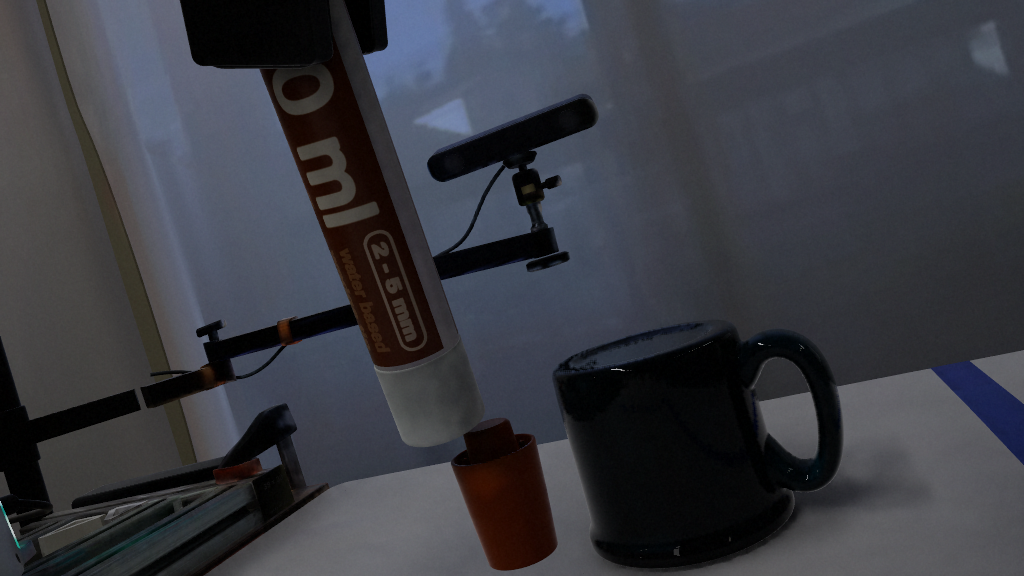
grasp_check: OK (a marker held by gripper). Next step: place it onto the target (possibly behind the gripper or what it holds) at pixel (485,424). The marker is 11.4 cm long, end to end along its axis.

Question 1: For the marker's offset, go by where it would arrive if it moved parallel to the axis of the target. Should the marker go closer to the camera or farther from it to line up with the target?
Farther

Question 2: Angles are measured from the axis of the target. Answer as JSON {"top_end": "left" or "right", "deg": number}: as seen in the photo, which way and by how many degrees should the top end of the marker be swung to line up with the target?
{"top_end": "right", "deg": 3}

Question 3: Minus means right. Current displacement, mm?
8 mm

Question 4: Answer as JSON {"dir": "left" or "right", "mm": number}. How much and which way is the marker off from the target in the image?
{"dir": "left", "mm": 8}

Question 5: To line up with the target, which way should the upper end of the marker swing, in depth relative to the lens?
Away from the lens

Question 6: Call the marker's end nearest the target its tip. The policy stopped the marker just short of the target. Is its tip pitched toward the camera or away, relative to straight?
Its tip is pitched away from the camera.
